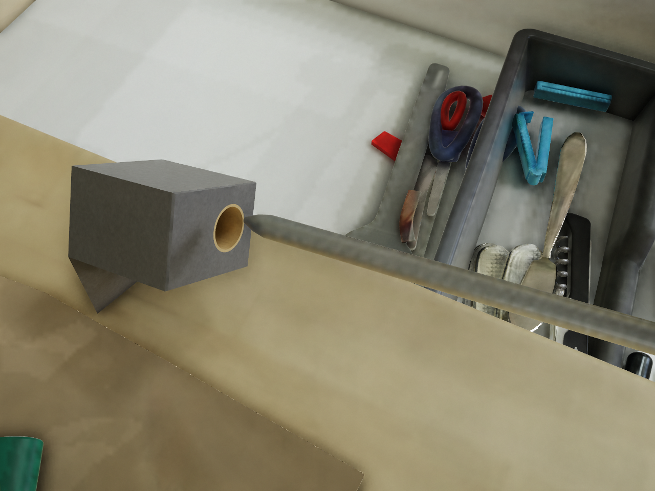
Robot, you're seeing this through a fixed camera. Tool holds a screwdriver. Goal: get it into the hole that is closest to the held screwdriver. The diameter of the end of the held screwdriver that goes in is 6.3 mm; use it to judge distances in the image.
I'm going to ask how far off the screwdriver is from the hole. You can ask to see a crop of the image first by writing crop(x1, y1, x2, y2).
crop(150, 100, 330, 280)
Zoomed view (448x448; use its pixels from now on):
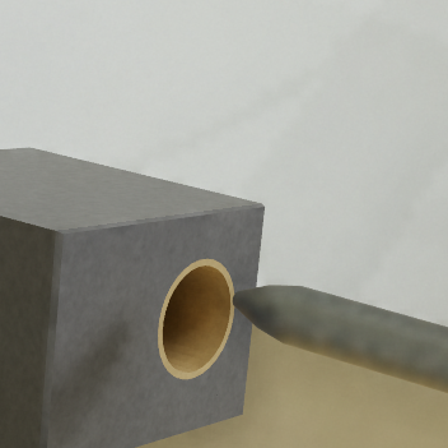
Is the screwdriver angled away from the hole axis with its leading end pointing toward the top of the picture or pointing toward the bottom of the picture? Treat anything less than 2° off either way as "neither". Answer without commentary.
neither
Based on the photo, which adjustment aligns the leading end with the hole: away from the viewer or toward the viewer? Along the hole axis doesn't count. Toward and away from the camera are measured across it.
Away
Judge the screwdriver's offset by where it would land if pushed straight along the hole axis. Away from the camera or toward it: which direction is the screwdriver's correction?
Away from the camera.
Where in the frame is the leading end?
(235, 298)
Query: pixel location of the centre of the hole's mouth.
(197, 319)
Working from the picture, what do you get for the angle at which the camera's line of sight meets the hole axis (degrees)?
54.6
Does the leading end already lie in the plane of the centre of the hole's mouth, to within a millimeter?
No
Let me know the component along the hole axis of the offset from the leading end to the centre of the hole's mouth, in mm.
10.0
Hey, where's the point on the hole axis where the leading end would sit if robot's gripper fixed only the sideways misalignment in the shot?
(270, 340)
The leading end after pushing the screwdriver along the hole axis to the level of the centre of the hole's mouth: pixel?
(160, 277)
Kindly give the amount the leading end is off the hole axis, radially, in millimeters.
9.2
